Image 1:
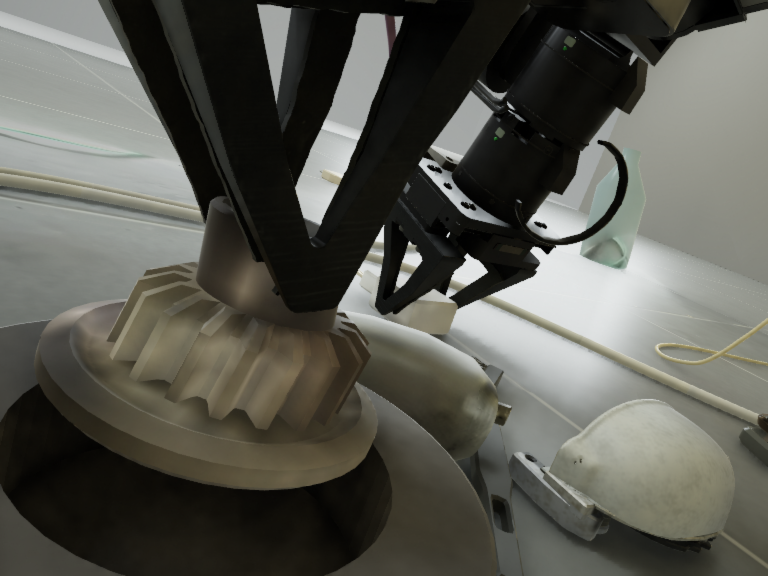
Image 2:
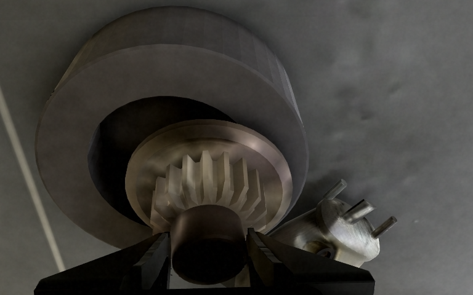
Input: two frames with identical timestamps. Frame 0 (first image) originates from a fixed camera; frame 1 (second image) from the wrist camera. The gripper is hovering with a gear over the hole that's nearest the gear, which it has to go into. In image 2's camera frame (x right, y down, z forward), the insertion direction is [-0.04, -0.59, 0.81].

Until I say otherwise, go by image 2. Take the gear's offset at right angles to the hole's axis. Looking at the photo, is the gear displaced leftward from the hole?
No

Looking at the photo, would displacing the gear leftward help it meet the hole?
Yes

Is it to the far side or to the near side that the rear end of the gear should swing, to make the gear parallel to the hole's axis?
near side

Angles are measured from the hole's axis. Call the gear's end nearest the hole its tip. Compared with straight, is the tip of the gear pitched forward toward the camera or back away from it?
The tip is pitched forward toward the camera.

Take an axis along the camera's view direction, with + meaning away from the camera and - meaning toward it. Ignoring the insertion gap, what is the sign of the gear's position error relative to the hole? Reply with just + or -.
+

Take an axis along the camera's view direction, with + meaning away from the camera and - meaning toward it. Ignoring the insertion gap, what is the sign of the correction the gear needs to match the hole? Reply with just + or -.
-

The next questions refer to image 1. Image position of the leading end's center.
(217, 391)

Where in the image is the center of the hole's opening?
(215, 445)

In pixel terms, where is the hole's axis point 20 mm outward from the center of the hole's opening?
(240, 364)

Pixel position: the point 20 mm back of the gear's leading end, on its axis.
(244, 317)

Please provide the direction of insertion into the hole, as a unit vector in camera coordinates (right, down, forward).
[-0.33, 0.91, 0.25]

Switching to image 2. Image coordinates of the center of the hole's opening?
(175, 171)

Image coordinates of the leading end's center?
(210, 184)

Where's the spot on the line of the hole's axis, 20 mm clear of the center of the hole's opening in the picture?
(171, 200)

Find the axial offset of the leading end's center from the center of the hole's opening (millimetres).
4

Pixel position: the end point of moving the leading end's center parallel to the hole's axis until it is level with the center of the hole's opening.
(210, 179)

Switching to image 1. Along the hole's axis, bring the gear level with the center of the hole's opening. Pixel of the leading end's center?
(213, 404)

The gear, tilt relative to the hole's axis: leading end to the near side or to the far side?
near side

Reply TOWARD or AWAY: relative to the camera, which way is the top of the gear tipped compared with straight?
AWAY

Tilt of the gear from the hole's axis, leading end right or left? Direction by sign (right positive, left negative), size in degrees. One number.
-3.1
